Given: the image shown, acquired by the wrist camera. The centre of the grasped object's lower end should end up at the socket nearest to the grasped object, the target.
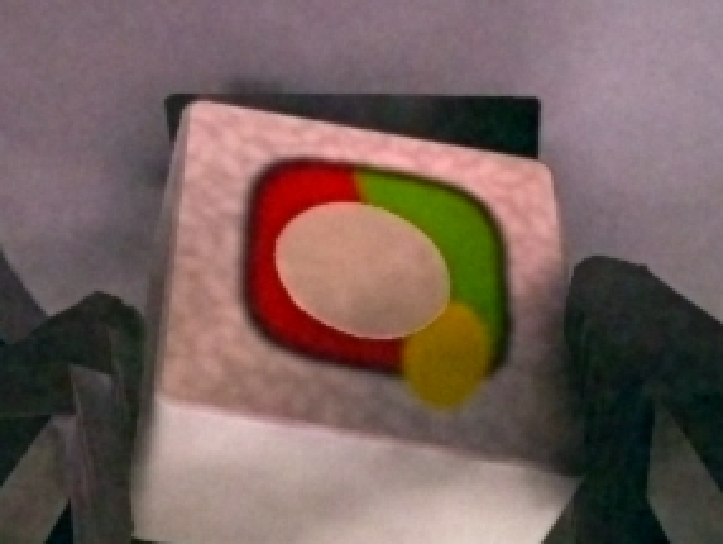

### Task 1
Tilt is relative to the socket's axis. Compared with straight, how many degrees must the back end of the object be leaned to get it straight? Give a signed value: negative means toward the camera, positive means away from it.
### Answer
-8°
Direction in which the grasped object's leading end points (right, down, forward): [0.09, -0.75, 0.65]
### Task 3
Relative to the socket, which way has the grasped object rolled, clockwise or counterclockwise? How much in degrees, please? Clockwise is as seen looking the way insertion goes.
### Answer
Clockwise, 17°
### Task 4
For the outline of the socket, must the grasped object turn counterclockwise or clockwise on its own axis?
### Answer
Counterclockwise
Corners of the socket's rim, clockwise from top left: [163, 91], [541, 95], [533, 273], [187, 260]
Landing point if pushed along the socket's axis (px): [352, 166]
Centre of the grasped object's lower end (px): [346, 198]
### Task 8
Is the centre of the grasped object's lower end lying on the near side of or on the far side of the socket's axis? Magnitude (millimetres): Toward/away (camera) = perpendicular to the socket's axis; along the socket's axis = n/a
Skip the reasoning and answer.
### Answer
Near side, 2.3 mm
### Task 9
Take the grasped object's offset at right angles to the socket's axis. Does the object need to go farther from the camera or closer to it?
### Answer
Farther from the camera, by 2.3 mm.
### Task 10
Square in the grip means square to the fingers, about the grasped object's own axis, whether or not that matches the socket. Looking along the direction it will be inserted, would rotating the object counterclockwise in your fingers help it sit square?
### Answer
Yes
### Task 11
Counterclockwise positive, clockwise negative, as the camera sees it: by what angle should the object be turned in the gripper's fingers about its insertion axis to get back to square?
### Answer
14°
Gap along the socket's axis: 5.7 mm
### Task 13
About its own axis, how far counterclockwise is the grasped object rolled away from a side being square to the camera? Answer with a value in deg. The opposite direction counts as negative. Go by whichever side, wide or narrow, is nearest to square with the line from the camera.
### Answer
-13
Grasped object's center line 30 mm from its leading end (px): [340, 440]
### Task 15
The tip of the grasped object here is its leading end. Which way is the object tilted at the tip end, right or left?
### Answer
Left
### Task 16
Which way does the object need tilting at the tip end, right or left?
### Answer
Right
